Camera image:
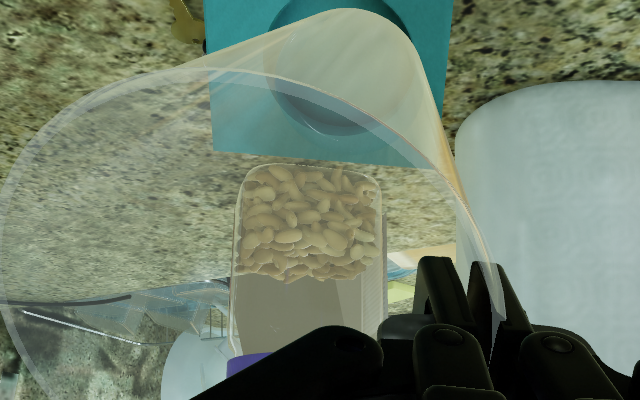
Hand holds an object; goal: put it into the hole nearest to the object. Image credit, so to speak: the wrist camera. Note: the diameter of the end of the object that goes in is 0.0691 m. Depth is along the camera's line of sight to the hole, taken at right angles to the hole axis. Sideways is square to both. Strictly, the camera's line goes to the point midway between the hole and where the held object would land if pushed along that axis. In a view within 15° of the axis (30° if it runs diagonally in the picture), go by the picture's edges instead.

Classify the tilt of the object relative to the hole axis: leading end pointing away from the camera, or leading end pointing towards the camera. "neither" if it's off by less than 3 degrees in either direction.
neither
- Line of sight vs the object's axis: 18 degrees
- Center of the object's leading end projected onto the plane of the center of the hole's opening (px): [350, 79]
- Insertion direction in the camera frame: [0.18, -0.46, 0.87]
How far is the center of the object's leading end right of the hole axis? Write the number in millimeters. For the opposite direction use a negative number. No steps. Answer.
8
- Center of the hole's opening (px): [337, 64]
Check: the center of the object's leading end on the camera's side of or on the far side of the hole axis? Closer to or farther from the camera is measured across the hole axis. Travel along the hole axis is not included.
Far side
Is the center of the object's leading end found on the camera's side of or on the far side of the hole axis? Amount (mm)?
Far side, 3 mm
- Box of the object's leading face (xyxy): [282, 10, 419, 144]
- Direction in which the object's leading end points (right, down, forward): [0.17, -0.44, 0.88]
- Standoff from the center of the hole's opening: 2 mm
